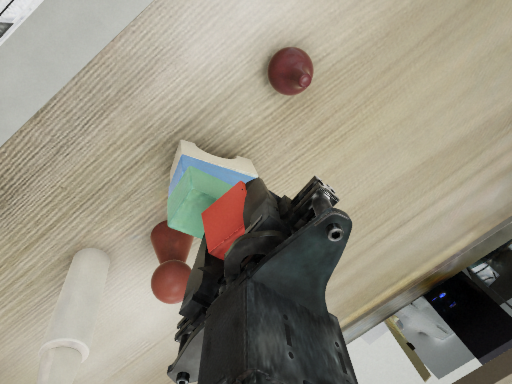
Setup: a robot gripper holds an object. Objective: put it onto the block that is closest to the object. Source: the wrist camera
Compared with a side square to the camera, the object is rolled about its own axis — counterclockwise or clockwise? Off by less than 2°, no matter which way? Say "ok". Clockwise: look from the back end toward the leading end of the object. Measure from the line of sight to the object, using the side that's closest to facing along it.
counterclockwise
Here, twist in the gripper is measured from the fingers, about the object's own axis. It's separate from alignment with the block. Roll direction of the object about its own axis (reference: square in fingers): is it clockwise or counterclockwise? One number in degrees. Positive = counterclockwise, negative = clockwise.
-9
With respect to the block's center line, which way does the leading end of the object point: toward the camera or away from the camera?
toward
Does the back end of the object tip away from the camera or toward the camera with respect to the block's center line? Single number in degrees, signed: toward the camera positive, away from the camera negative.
-7
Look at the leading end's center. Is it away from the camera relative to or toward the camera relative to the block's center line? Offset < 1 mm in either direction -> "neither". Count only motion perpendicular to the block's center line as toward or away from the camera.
toward
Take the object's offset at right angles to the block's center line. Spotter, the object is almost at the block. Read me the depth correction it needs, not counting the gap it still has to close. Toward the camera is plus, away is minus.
-12.5 mm
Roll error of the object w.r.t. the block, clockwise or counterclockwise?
clockwise
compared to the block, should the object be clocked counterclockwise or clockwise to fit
counterclockwise
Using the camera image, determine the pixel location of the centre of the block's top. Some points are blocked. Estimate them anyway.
(222, 226)
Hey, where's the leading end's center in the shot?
(238, 208)
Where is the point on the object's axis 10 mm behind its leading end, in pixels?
(242, 220)
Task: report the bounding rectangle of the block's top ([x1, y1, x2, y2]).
[166, 187, 274, 258]
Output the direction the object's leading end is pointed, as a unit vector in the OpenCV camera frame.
[-0.25, -0.59, 0.76]
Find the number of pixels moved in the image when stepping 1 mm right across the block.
1.7
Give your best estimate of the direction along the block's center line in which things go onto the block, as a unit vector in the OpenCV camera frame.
[-0.22, -0.50, 0.84]
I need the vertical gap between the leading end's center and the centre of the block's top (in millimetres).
5.2
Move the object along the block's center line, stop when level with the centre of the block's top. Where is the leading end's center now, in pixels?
(236, 203)
